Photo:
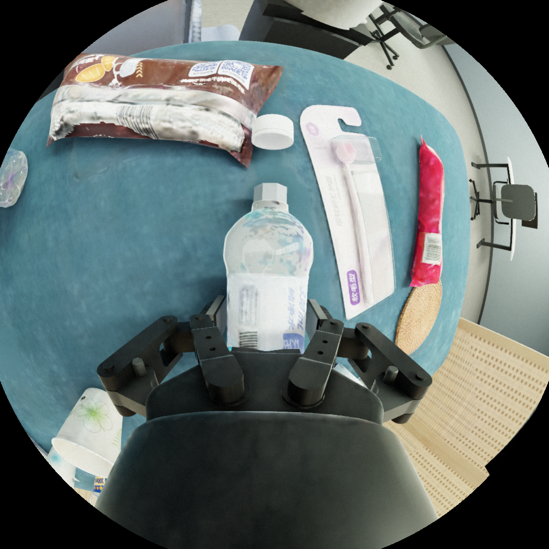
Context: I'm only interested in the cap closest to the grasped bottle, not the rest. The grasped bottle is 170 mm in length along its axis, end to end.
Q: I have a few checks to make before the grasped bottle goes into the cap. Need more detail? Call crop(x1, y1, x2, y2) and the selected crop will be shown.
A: crop(160, 80, 360, 280)
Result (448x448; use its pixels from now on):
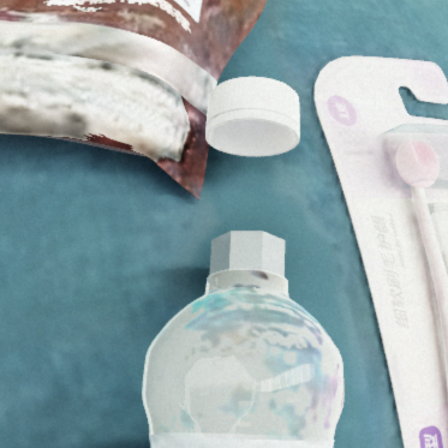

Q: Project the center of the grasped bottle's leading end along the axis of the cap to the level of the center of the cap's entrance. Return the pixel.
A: [252, 147]

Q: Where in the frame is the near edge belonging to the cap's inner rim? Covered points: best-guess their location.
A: [253, 119]

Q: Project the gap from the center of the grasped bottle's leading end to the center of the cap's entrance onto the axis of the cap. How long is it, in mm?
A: 35.6 mm

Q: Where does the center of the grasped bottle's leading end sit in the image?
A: [248, 245]

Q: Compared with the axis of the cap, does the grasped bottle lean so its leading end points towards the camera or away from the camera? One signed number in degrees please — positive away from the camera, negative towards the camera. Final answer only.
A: 10

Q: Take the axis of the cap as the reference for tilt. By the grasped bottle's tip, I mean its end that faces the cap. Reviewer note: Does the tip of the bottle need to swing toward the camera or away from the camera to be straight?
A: The tip needs to swing 10° toward the camera.

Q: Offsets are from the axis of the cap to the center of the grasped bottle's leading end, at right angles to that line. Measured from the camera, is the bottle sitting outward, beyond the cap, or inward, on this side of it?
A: Outward

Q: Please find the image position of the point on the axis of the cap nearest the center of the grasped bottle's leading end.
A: [248, 240]

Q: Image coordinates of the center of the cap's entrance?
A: [252, 139]

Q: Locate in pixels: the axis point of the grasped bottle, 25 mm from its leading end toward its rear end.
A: [246, 318]

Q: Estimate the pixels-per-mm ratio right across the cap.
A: 3.1

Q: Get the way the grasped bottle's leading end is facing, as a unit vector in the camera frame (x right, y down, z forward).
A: [0.03, -1.00, -0.02]

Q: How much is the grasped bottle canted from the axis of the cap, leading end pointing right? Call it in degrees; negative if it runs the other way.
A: 0

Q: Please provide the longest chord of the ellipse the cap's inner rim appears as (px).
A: 86

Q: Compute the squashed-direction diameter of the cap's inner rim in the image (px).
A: 35

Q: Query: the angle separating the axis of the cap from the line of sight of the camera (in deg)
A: 64

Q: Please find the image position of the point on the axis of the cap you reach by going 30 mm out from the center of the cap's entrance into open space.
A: [249, 223]

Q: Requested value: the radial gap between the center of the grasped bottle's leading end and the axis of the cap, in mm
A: 7.1
